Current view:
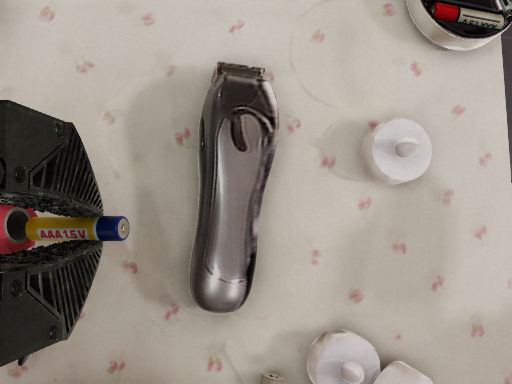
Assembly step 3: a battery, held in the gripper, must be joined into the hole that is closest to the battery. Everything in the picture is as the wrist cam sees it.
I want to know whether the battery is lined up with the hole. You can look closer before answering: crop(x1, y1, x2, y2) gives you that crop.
crop(0, 150, 150, 300)
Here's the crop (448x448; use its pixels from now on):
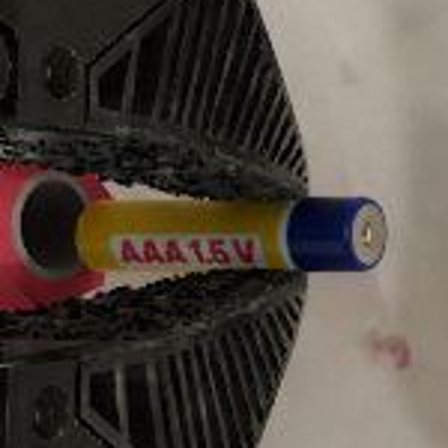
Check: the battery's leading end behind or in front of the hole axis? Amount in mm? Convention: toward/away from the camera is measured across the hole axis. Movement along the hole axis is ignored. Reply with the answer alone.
behind, 3.7 mm
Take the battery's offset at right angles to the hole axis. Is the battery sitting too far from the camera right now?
Yes
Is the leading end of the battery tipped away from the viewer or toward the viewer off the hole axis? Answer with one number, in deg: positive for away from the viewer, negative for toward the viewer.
0
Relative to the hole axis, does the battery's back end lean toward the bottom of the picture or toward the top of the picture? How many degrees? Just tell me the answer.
down, 3 deg
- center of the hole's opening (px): (55, 225)
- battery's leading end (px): (98, 235)
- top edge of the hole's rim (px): (52, 180)
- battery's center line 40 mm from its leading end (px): (346, 234)
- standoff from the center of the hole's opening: 3.9 mm
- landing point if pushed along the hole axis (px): (75, 237)
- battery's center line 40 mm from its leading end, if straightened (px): (345, 216)
